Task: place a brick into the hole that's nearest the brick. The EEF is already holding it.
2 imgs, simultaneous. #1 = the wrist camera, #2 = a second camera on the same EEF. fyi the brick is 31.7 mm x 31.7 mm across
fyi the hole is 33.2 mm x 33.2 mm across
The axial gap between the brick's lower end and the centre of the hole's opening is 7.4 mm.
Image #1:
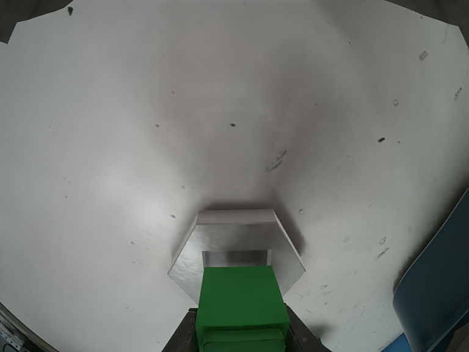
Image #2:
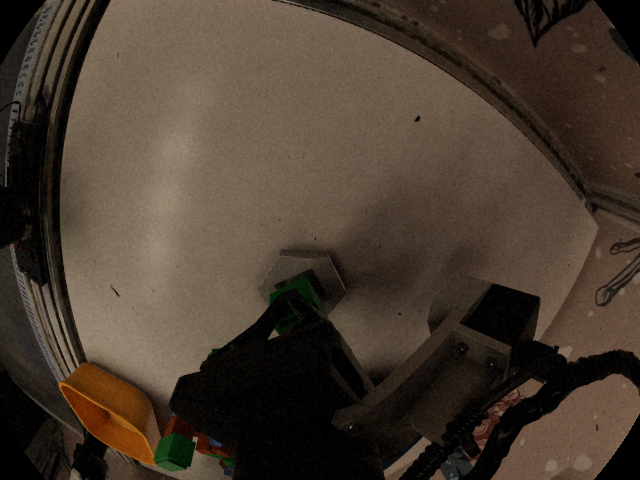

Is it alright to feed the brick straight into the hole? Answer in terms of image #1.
No. Tilt the brick's rear end 7° further from the camera, pivoting on its leading end. Move the brick 4.6 mm nearer to the camera. Then guide it straight in.
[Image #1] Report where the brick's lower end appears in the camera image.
x=238, y=292
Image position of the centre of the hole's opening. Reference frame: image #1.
x=237, y=276
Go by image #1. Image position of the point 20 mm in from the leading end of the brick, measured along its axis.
x=240, y=320
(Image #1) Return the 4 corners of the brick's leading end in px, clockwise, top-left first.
x=204, y=266, x=272, y=265, x=268, y=313, x=208, y=315
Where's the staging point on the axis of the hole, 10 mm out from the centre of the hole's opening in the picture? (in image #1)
x=237, y=290
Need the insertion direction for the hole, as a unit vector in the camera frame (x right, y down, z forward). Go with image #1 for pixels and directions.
[-0.02, -0.31, 0.95]
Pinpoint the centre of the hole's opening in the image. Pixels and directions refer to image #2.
x=302, y=292
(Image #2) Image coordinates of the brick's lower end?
x=297, y=300
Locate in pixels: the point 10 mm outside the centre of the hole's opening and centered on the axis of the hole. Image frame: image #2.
x=302, y=299
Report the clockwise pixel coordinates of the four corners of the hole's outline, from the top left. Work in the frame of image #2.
x=273, y=285, x=311, y=268, x=329, y=299, x=293, y=314
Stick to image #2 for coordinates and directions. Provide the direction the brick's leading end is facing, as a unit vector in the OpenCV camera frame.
[-0.19, -0.30, 0.93]
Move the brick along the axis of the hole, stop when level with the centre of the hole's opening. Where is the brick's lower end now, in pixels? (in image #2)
x=297, y=295
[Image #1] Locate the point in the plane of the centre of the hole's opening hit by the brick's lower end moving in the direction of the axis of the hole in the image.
x=237, y=282
